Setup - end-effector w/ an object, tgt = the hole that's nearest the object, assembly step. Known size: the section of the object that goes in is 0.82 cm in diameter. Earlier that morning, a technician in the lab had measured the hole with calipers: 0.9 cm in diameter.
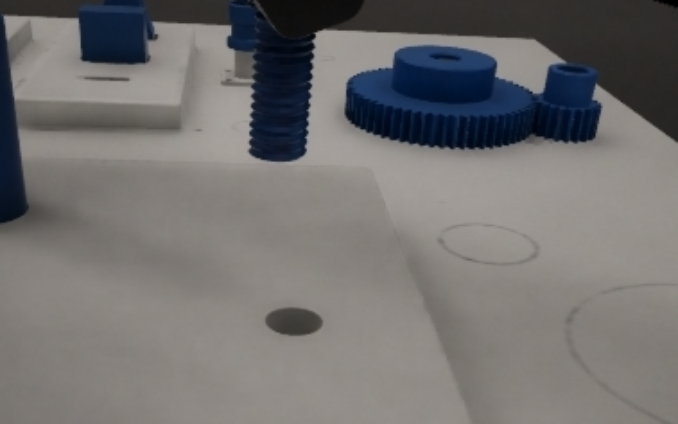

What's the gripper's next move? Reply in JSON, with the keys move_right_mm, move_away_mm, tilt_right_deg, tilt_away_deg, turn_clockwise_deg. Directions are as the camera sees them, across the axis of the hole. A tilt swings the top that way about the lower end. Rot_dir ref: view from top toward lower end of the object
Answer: {"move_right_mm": 3.5, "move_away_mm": 2.7, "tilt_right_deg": -2, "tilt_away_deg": 0, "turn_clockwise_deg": 0}

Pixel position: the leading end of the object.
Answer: (277,152)

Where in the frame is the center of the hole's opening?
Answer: (294,320)

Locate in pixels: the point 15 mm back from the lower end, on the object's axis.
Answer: (284,42)

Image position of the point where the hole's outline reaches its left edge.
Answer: (265,319)

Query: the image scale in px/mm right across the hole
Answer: 6.3

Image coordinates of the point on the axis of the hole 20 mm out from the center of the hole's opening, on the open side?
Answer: (299,202)

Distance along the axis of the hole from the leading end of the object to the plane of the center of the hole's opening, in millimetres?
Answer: 28.2 mm

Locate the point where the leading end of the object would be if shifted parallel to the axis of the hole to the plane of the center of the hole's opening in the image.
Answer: (271,327)

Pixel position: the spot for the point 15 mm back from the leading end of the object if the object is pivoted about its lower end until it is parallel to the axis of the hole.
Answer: (281,42)
